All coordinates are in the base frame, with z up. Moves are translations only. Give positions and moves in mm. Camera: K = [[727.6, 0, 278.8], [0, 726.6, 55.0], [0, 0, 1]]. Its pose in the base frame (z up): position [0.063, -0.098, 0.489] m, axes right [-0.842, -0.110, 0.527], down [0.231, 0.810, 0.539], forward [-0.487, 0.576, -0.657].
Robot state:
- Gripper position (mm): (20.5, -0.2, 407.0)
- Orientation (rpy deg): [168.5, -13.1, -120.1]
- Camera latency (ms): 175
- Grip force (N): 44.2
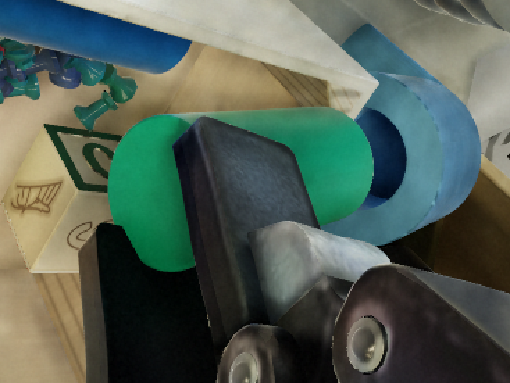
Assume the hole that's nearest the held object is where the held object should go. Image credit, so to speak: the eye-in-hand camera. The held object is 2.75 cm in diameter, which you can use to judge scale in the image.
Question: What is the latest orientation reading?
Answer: [168.5, -13.1, -120.1]

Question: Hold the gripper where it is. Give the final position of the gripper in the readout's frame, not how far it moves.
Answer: (20.5, -0.2, 407.0)

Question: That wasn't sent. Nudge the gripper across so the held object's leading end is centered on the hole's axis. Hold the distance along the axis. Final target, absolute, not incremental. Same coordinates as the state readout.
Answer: (23.7, 2.7, 403.2)
